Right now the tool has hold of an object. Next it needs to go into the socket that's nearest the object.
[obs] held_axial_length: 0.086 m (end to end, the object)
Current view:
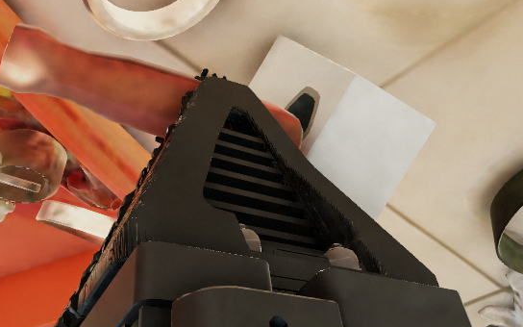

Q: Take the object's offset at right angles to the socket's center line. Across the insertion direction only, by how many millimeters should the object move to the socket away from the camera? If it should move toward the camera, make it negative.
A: +10.8 mm

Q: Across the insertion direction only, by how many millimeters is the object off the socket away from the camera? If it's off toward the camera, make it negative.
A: -10.8 mm

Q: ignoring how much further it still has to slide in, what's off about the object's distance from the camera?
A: it's too close

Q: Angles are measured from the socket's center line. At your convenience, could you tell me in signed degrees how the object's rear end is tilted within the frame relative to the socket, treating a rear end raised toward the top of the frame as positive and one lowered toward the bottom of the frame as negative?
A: -9°

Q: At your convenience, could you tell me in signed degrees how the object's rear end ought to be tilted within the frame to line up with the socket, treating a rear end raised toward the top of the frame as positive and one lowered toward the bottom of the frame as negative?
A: +9°

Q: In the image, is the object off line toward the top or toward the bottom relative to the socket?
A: Toward the bottom

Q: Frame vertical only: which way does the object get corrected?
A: Toward the top
